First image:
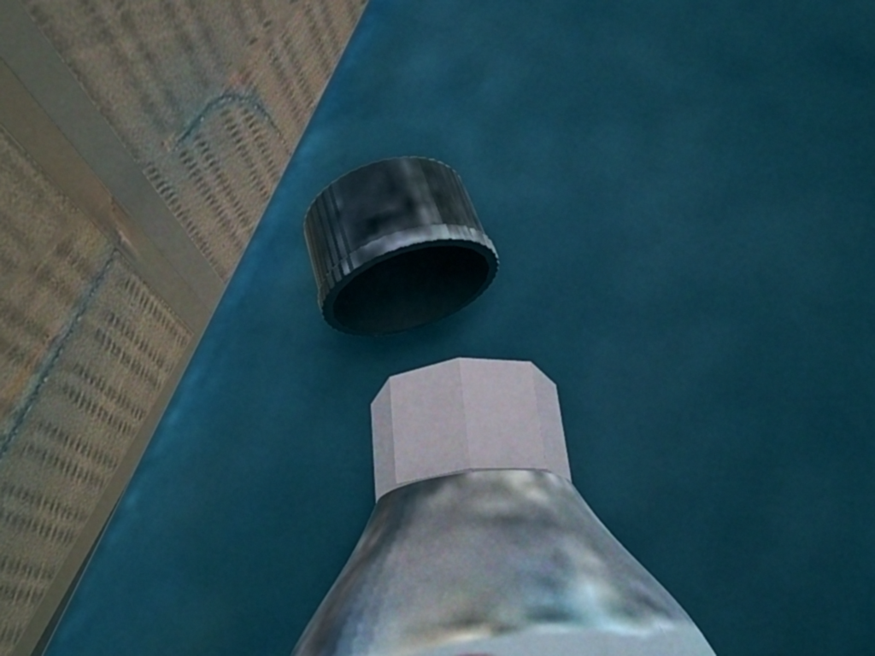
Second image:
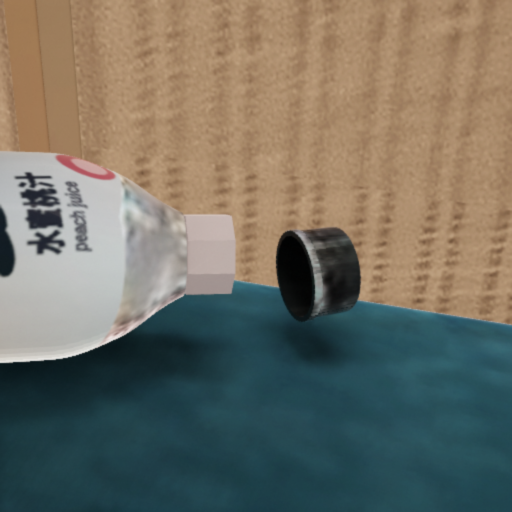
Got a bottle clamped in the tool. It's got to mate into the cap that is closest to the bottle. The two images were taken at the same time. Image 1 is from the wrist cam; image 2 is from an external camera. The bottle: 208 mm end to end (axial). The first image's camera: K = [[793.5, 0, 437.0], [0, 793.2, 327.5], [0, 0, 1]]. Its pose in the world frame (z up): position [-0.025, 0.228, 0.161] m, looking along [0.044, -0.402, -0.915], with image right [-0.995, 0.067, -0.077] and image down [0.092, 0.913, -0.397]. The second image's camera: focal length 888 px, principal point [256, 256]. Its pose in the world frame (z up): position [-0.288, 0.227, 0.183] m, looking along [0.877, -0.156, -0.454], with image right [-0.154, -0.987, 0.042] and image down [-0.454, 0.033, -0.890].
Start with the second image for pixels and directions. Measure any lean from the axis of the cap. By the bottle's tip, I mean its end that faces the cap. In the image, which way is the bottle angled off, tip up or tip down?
Tip down
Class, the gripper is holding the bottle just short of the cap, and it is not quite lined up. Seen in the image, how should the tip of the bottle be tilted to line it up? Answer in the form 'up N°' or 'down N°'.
up 8°
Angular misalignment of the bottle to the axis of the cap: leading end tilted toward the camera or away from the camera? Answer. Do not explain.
Toward
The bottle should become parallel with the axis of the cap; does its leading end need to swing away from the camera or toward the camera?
Away
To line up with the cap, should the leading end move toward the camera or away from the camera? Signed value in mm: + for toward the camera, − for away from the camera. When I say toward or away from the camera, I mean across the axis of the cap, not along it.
-8.5
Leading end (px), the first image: [462, 394]
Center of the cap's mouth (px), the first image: [412, 291]
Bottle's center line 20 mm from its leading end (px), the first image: [477, 526]
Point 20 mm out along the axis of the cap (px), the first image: [445, 390]
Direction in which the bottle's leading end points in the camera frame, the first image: [-0.09, -0.90, 0.43]
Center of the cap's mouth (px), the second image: [294, 276]
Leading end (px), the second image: [229, 253]
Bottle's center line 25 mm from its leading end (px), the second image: [155, 254]
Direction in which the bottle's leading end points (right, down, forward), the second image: [0.98, -0.02, 0.19]
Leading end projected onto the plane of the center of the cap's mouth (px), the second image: [299, 243]
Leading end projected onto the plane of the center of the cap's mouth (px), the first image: [412, 251]
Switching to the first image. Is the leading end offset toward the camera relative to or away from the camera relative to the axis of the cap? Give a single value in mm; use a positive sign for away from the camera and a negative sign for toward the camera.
-13.9
